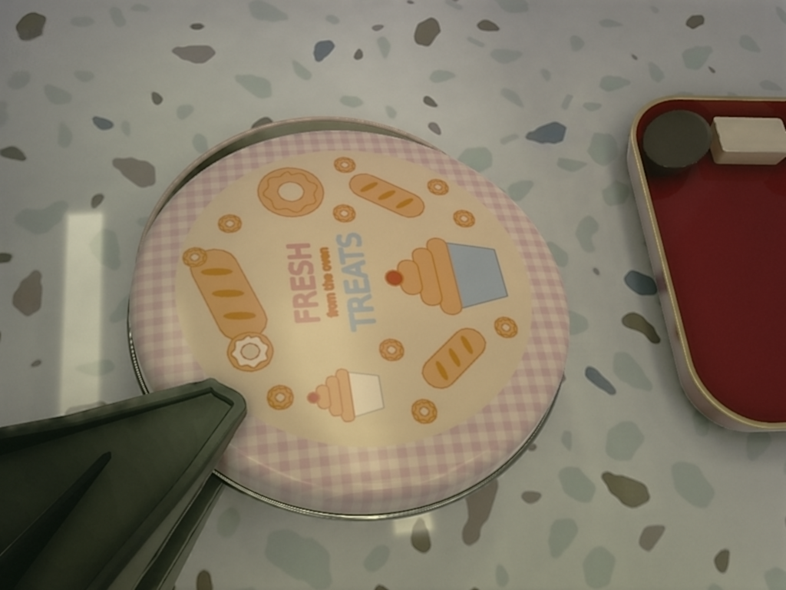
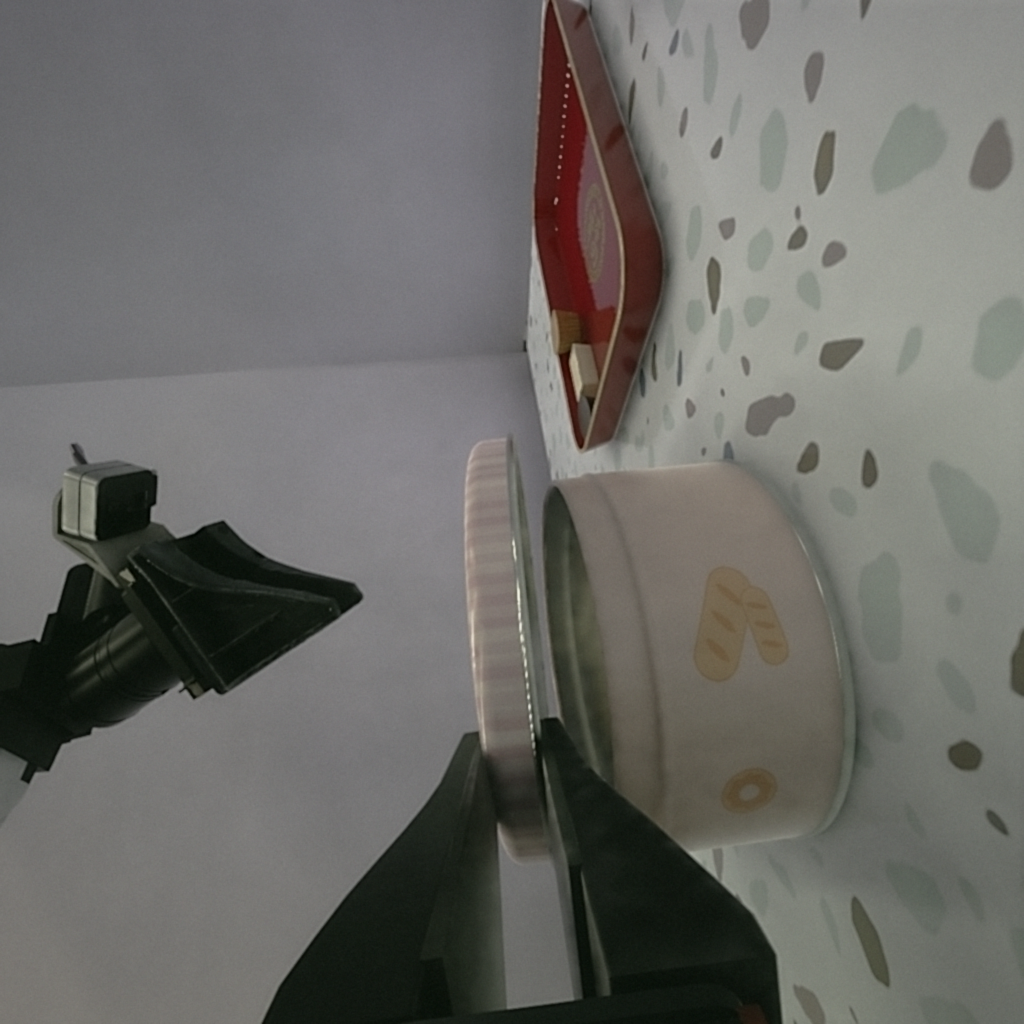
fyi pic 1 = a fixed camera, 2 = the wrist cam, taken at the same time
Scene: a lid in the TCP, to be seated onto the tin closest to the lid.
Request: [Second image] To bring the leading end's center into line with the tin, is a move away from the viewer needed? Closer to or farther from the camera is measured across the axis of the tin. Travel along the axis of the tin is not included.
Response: Yes

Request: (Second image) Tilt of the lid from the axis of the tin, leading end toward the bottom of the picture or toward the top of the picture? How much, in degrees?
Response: 1° down

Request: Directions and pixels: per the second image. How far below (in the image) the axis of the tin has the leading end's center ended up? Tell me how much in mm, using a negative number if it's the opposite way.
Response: -9.2

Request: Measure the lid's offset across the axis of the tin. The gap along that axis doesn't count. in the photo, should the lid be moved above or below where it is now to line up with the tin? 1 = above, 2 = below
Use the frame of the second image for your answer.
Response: 2

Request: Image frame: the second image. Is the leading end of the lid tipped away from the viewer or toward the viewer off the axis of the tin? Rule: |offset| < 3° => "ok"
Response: Toward

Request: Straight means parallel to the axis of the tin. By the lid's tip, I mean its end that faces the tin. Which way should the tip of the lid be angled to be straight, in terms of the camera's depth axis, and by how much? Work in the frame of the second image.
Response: Away from the camera, 7°
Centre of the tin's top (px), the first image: [333, 268]
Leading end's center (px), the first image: [353, 310]
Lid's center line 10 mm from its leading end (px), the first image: [356, 292]
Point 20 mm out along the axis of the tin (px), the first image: [336, 237]
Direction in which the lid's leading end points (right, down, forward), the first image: [-0.14, 0.56, 0.82]
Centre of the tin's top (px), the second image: [568, 656]
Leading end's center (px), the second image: [537, 633]
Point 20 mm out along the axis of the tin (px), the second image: [515, 662]
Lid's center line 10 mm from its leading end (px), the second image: [508, 636]
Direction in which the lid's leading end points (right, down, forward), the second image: [0.99, -0.11, -0.05]
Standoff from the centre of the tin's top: 12.5 mm
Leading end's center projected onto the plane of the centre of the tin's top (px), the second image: [573, 629]
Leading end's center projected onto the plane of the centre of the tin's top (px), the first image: [350, 326]

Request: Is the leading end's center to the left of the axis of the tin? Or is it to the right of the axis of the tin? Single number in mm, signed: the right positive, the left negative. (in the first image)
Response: +8.0

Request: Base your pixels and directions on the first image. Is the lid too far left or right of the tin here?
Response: right
